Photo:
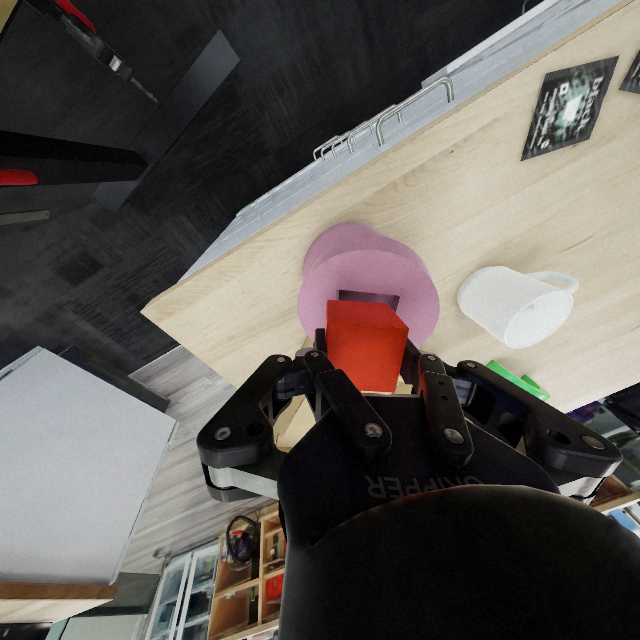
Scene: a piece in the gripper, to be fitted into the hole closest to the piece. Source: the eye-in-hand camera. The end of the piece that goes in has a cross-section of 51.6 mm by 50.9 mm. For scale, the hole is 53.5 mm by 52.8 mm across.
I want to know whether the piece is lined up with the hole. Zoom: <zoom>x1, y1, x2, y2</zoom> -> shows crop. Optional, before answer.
<zoom>290, 230, 460, 400</zoom>
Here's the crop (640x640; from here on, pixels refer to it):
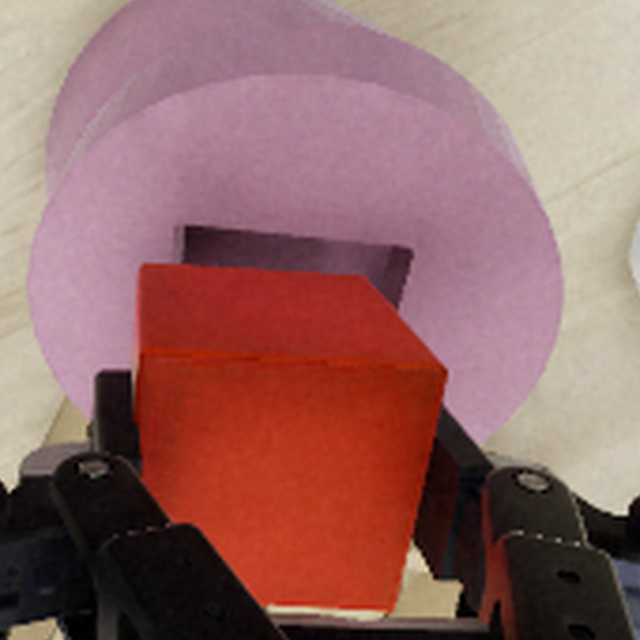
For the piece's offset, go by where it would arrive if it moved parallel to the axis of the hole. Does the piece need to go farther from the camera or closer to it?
Closer to the camera, by 2 mm.
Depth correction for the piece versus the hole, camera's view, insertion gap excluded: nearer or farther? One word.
nearer
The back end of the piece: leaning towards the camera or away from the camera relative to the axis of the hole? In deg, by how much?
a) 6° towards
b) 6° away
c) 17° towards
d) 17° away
c
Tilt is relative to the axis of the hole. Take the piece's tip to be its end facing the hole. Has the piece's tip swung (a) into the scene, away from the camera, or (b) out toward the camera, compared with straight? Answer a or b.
a
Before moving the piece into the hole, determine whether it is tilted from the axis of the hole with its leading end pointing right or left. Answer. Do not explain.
left
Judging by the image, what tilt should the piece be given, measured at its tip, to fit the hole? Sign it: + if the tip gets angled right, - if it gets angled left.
10°
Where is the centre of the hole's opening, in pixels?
(276, 328)
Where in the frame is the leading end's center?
(239, 371)
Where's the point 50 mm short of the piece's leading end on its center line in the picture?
(271, 486)
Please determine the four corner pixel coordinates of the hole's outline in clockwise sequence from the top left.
(172, 222), (415, 248), (368, 421), (163, 393)
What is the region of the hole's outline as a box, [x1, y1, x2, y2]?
[163, 222, 415, 421]
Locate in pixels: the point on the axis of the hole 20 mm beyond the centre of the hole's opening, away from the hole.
(272, 382)
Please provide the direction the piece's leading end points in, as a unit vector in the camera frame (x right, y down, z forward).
[0.03, -0.37, 0.93]
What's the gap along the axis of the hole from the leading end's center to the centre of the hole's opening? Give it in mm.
15 mm
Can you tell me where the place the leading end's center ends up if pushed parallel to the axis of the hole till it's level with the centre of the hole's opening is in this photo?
(244, 333)
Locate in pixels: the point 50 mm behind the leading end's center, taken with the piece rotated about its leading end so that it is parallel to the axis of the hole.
(219, 544)
